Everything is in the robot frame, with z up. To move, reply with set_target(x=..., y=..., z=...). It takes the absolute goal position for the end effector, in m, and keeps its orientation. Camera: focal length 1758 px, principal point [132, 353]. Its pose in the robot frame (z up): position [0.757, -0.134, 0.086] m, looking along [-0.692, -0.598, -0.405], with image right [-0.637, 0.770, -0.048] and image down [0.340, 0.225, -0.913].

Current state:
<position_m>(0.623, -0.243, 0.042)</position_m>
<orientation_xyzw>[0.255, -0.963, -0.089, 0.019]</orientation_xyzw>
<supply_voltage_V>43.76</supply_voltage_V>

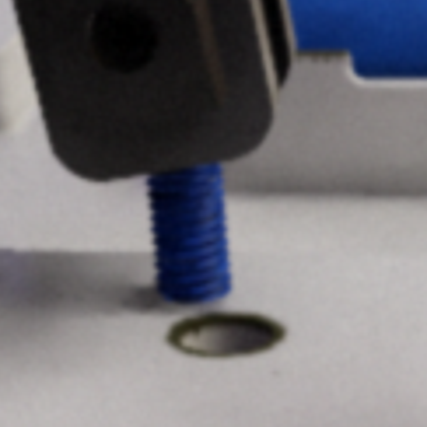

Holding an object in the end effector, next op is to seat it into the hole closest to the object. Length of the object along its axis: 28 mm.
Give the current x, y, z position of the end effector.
(0.623, -0.243, 0.042)

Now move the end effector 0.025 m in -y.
set_target(x=0.623, y=-0.268, z=0.042)

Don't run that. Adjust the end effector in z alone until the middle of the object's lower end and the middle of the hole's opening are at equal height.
set_target(x=0.623, y=-0.243, z=0.041)
